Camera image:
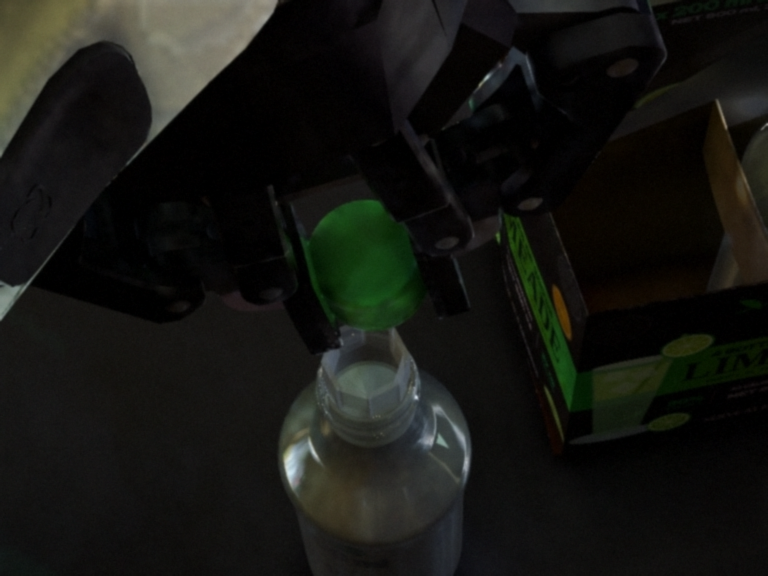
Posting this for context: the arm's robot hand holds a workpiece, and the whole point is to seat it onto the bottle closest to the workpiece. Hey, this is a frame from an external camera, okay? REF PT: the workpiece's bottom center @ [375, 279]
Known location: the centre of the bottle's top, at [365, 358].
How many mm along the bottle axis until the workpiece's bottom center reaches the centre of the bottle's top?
13.3 mm

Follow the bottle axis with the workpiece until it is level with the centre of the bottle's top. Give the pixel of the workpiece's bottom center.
[377, 302]

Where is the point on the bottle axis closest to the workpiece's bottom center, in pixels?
[363, 336]

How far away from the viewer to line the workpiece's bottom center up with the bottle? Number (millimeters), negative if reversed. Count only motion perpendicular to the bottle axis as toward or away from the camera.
-13.5

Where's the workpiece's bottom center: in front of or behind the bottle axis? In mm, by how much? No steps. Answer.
13.5 mm behind

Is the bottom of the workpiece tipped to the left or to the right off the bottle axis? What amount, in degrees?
7.5° right

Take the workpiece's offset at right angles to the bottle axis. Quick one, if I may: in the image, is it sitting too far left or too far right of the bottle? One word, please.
right

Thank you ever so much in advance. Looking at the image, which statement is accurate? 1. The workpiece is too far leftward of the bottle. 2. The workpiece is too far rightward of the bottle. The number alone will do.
2

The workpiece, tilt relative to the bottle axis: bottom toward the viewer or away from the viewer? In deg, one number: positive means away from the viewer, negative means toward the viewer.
1.4

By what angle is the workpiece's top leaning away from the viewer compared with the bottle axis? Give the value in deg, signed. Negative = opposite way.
-1.4
